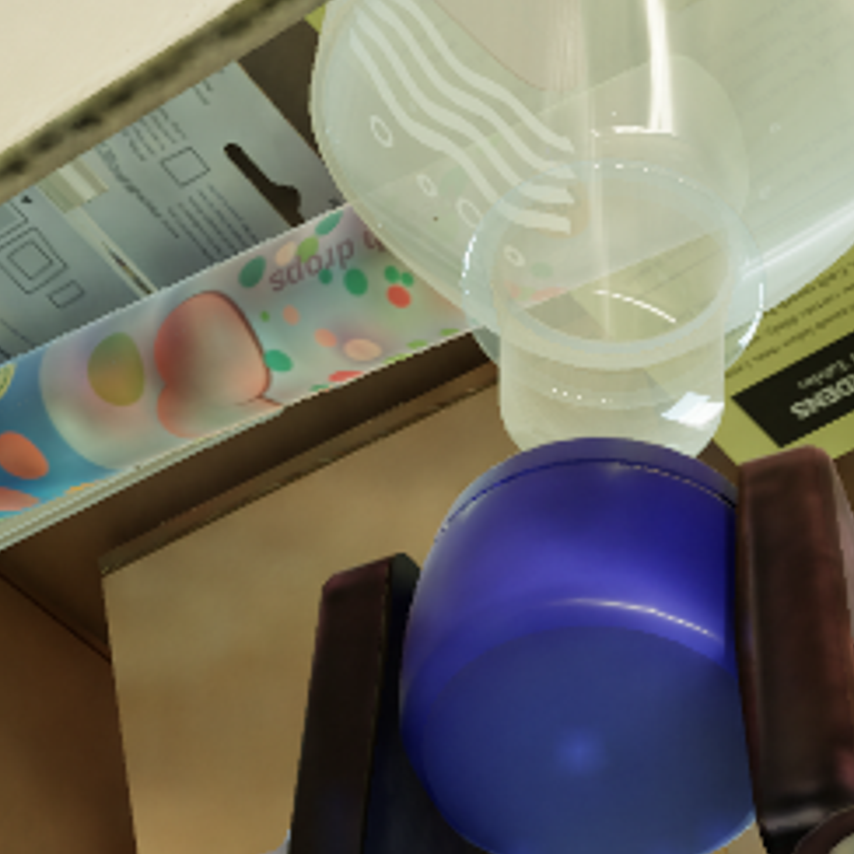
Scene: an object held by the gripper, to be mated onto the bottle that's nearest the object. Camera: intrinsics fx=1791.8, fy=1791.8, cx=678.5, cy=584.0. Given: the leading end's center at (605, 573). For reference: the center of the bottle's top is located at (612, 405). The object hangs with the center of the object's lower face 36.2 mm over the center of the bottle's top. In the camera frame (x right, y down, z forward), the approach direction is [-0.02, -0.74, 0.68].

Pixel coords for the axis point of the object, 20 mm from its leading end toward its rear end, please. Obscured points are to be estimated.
(597, 742)

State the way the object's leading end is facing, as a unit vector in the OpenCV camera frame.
[0.00, -0.63, 0.78]

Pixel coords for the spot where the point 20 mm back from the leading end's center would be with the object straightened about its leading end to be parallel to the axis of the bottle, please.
(602, 768)

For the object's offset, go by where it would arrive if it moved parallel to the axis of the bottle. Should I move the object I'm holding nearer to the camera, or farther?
I should move it farther.

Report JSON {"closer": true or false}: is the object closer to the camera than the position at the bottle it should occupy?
{"closer": true}

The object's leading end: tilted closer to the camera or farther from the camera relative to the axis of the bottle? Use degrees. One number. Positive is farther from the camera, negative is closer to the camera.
8

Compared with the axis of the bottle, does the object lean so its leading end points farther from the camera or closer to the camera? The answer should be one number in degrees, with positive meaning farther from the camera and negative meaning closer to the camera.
8

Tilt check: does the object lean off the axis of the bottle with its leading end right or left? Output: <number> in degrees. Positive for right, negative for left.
1
